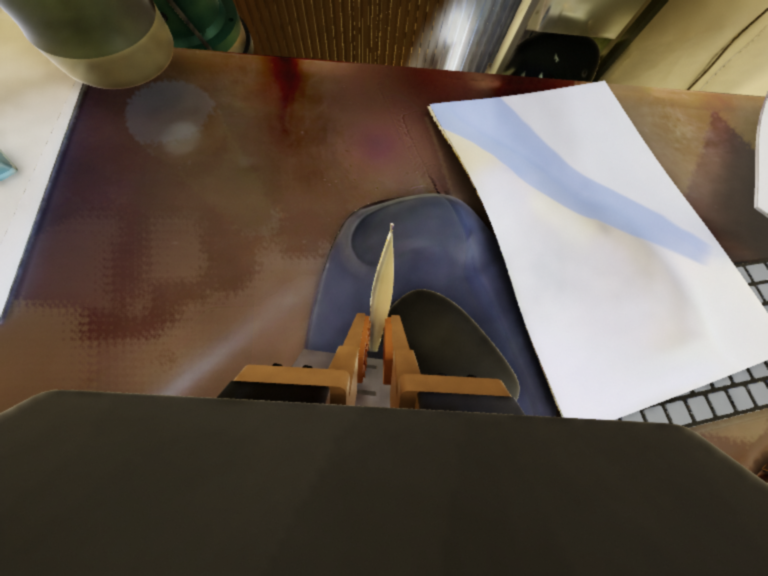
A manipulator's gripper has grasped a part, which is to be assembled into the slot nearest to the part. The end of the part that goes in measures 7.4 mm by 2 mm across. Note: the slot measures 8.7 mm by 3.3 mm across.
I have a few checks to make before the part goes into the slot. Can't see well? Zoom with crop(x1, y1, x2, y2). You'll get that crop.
crop(320, 290, 420, 390)
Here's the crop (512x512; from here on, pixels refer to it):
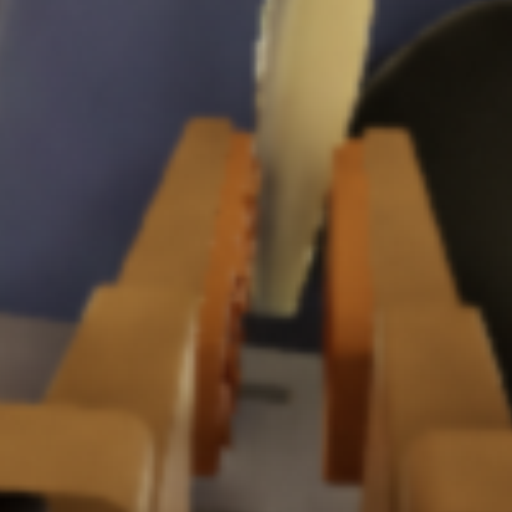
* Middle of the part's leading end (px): (273, 310)
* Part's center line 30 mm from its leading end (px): (308, 73)
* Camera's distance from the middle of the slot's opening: 14.0 cm
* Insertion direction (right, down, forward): [-0.15, 0.96, 0.22]
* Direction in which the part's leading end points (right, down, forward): [-0.13, 0.86, 0.49]
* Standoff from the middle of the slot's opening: 10 mm
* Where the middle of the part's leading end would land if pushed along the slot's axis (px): (261, 392)
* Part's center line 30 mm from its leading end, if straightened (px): (314, 37)
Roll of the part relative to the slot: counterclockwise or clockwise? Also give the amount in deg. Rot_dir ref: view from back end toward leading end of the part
Hard to tell from this view: somewhere between 13 deg clockwise and 19 deg counterclockwise. I'd look again from closer, or from another side.
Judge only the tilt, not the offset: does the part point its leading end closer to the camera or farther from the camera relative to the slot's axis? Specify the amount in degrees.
Farther, 17 deg
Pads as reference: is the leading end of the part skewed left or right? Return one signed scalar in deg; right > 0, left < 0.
-4
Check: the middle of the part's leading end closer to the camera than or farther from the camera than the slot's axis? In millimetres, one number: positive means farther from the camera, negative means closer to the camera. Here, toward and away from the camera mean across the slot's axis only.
0
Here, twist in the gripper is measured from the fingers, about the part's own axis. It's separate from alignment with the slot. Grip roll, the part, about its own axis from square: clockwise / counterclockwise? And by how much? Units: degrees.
Unclear from this view: probably between 0 deg and 32 deg counterclockwise. A closer look or another angle would help.
